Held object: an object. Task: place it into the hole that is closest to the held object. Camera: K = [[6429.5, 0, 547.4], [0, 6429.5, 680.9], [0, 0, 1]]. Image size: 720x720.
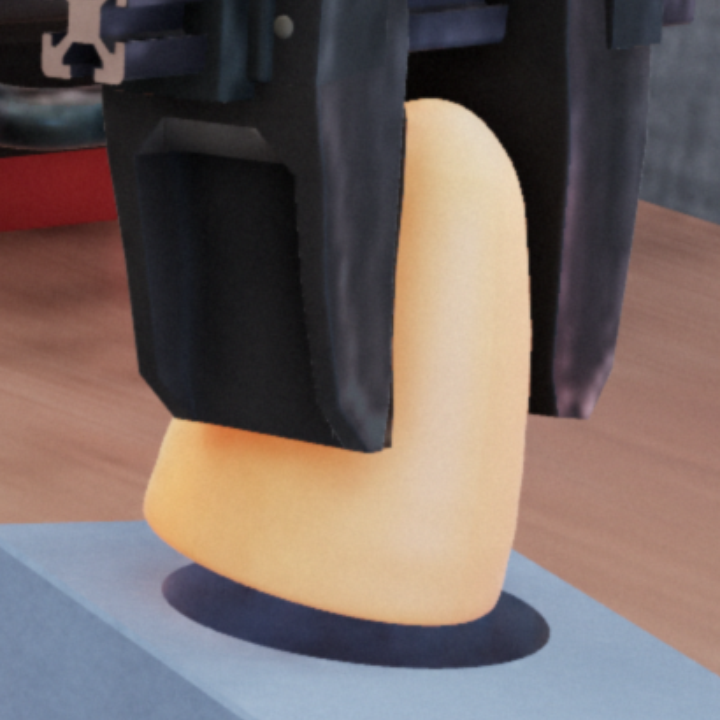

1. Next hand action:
Tilt the object's upper end 8° to the left, pivoting on its lower end. Move the object 4 mm to the right. Then guide it straight in.
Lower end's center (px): [319, 557]
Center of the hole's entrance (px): [356, 607]
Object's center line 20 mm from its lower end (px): [371, 369]
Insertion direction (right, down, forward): [-0.13, 0.95, 0.29]
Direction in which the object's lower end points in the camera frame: [-0.27, 0.91, 0.31]
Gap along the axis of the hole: 5 mm
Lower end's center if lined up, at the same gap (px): [362, 562]
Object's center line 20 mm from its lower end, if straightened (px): [343, 361]
